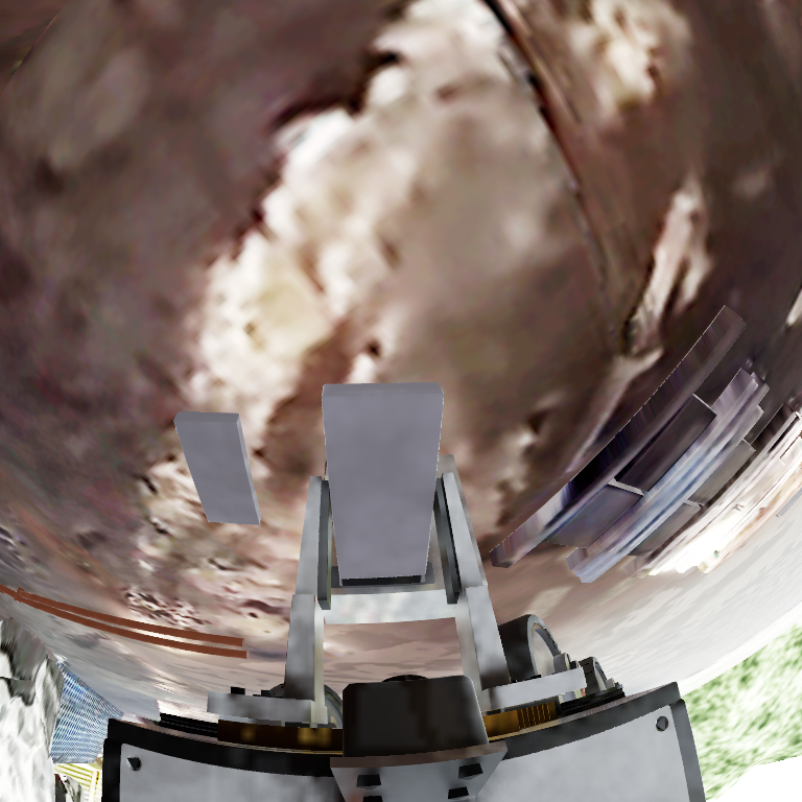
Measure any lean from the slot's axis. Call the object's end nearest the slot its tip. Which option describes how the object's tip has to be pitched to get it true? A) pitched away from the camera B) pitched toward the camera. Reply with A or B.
A
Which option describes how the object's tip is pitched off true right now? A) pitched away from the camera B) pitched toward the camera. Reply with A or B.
B
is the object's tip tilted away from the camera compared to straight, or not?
no
